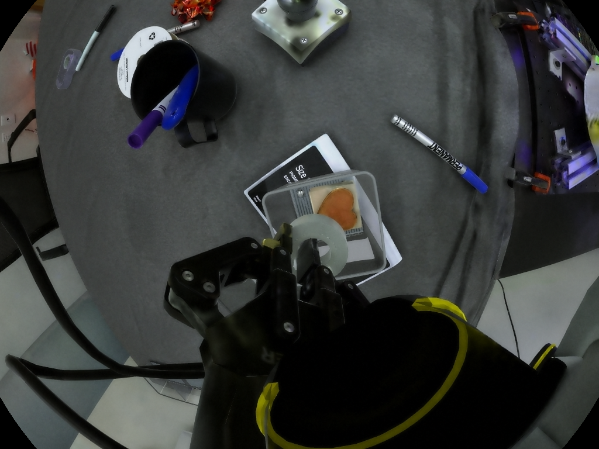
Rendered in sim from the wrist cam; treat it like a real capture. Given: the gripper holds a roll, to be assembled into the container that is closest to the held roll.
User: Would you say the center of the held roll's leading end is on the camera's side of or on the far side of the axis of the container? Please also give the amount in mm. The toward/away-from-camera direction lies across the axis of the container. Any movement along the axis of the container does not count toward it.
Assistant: 3 mm to the far side
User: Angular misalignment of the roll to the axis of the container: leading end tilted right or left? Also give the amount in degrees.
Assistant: 0°
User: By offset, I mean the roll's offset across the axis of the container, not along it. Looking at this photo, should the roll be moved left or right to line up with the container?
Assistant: It should be moved right.
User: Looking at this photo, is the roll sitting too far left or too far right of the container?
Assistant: It's sitting too far left.
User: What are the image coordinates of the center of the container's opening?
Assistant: (327, 235)
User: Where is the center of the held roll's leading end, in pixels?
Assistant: (314, 243)
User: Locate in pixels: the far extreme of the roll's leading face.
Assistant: (313, 270)
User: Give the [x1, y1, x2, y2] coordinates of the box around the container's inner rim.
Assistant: [261, 172, 385, 285]
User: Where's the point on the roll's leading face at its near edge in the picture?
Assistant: (315, 213)
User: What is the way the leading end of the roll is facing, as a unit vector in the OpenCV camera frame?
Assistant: [0.10, -0.37, 0.92]
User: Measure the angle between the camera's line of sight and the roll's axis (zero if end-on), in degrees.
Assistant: 26
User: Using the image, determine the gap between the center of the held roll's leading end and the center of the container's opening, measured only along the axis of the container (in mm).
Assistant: 12
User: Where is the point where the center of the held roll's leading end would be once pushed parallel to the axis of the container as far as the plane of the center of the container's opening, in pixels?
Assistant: (315, 237)
